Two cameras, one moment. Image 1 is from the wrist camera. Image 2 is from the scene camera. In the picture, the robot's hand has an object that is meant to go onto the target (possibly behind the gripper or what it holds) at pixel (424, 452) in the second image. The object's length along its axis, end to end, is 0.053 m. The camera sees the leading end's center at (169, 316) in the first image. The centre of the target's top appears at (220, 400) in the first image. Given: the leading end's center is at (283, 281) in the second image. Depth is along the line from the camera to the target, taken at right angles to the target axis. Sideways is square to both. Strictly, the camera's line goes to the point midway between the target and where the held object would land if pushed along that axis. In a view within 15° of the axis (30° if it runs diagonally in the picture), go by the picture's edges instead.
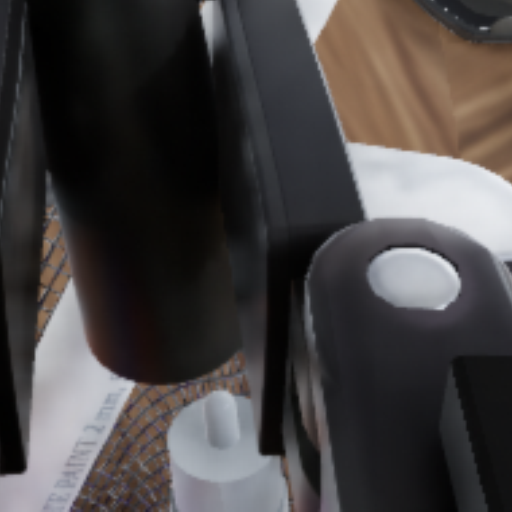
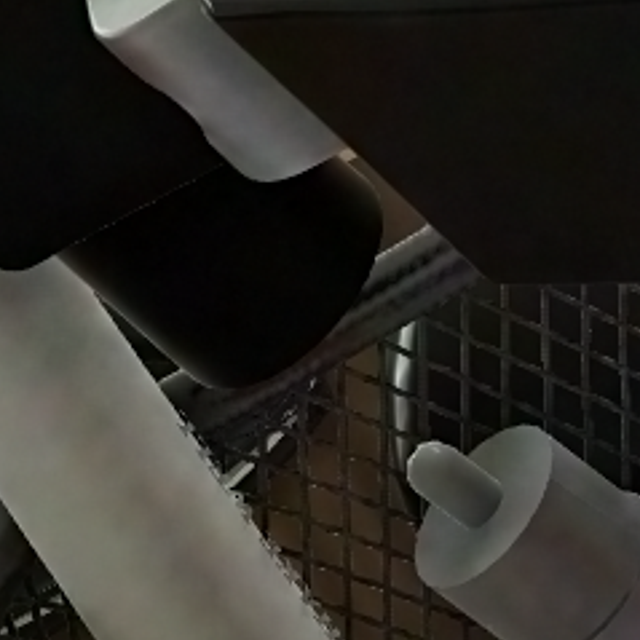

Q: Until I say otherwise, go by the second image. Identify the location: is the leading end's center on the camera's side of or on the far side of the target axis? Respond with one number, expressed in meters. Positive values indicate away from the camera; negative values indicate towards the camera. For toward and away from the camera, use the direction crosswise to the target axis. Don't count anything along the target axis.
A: -0.006
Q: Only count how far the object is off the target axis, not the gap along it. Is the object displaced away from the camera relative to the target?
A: No
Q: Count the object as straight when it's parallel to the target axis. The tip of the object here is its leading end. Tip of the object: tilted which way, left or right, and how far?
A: 14° to the right
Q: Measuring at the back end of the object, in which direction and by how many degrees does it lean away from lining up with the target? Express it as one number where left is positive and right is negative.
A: +14°
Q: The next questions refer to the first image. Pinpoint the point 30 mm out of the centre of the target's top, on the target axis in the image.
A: (223, 272)
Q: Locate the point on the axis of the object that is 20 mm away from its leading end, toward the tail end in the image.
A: (142, 176)
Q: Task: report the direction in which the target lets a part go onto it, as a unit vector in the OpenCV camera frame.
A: [0.01, 0.69, 0.72]
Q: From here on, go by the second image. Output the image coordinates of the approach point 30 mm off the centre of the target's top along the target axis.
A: (242, 163)
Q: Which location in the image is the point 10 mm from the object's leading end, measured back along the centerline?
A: (190, 201)
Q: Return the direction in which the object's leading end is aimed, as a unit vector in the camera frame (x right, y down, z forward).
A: [0.60, 0.56, 0.58]
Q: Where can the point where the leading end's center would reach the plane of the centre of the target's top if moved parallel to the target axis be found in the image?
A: (425, 506)
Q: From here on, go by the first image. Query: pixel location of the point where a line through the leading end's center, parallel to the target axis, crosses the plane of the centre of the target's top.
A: (173, 412)
